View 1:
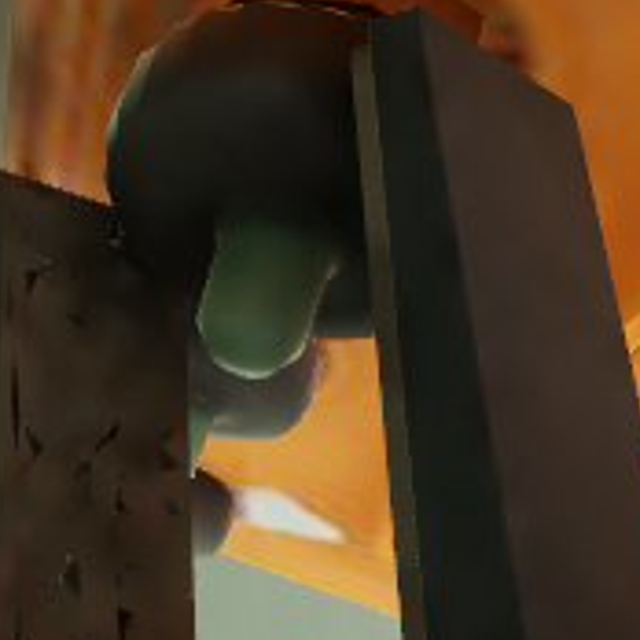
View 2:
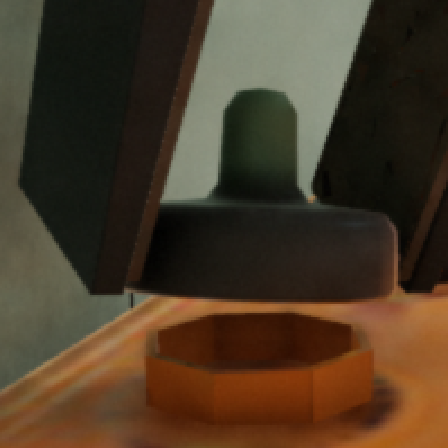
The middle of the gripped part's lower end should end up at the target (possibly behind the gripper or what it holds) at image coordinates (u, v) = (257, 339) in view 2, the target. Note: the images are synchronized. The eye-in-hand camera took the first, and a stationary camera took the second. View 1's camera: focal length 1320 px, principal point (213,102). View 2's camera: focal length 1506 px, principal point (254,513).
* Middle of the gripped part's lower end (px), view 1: (308,144)
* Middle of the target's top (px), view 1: (327,95)
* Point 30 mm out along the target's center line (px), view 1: (240,376)
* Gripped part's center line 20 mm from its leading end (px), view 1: (256,312)
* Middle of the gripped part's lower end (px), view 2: (254,292)
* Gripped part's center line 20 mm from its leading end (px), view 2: (260,129)
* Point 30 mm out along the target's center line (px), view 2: (253,97)
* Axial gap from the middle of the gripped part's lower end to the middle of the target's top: 6.1 mm
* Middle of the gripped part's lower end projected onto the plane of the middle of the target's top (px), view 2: (254,338)
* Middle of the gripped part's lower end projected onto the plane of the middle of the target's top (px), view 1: (324,94)
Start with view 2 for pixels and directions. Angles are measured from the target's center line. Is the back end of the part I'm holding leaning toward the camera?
No.
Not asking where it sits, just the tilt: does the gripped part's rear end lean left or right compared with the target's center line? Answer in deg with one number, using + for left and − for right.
-2.9
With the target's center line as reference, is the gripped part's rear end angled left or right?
Right
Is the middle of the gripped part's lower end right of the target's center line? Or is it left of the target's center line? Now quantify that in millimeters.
Left, 0.3 mm
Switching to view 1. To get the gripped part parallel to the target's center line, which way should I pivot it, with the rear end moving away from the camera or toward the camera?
Away
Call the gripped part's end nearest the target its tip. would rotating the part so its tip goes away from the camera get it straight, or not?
no
